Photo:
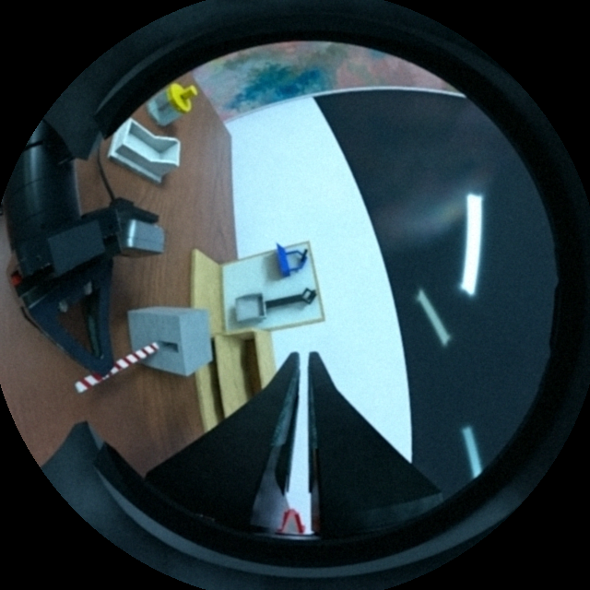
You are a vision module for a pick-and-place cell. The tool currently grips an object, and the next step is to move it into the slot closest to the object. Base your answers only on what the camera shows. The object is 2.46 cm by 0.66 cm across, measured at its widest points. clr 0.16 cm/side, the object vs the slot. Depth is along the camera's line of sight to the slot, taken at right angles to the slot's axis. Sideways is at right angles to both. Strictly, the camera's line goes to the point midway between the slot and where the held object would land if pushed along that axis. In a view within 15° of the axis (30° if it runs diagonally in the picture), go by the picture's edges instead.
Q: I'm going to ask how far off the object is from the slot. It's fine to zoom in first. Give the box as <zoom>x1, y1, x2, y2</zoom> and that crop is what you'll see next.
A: <zoom>50, 300, 200, 450</zoom>
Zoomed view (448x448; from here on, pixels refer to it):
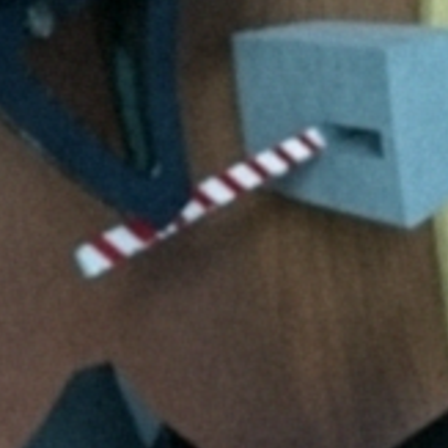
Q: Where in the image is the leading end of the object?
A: [317, 141]
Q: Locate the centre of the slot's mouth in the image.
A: [351, 140]
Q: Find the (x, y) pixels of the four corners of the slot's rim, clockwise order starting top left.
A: [322, 121], [380, 131], [384, 160], [325, 148]
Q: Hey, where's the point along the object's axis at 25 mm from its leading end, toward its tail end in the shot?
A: [265, 168]
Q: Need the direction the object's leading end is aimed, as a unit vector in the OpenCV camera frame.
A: [0.16, -0.16, 0.97]
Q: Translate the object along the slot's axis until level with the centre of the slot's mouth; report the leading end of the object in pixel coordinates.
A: [323, 139]
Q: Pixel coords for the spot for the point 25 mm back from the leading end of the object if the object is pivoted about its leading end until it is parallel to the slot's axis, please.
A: [264, 160]
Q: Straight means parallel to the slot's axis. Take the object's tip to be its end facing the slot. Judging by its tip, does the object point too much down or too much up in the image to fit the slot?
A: up
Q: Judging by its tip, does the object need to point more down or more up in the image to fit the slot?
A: down
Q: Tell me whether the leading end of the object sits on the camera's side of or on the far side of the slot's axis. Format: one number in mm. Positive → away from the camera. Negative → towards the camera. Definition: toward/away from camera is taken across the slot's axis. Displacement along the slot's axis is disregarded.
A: 14
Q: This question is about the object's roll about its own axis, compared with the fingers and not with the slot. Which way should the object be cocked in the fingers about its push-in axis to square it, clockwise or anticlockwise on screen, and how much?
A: clockwise, 28°
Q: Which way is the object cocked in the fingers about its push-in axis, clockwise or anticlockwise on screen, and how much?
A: anticlockwise, 28°
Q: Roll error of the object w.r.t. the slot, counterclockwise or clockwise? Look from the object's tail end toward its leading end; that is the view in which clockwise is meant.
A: counterclockwise
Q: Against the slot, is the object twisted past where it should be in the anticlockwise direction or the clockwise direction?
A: anticlockwise
